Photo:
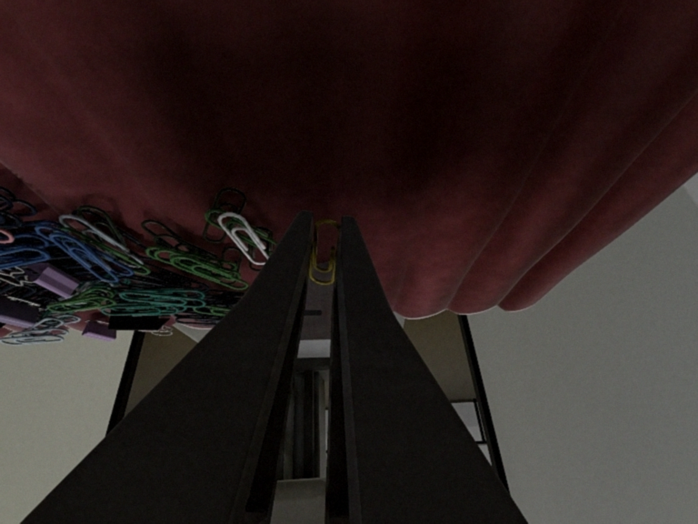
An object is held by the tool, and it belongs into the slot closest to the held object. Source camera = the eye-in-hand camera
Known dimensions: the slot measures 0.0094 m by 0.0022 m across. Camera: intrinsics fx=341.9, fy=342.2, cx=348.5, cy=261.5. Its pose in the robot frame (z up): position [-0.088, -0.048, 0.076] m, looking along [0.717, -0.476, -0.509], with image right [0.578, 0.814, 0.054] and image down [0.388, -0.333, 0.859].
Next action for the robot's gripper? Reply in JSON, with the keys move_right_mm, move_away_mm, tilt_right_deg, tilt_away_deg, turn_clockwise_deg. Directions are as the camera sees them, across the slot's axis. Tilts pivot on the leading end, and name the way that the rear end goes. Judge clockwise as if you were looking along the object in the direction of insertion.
{"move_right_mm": -3.6, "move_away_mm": 0.0, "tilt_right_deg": -1, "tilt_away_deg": -4, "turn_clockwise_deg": -16}

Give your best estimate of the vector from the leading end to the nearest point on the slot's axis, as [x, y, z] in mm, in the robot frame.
[-2.4, -2.7, -0.1]

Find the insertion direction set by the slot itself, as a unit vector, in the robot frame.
[0.75, -0.66, 0.00]

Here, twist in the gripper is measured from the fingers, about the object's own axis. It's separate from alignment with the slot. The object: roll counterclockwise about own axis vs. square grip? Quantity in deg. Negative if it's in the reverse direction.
-10.1

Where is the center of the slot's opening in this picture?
[309, 312]

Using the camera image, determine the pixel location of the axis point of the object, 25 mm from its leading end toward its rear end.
[325, 231]

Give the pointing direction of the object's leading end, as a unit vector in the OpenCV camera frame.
[-0.12, 0.57, 0.81]

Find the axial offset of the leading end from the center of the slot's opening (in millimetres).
24 mm

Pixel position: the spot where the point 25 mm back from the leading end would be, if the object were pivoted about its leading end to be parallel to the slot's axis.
[324, 237]

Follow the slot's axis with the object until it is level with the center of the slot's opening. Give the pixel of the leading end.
[319, 312]
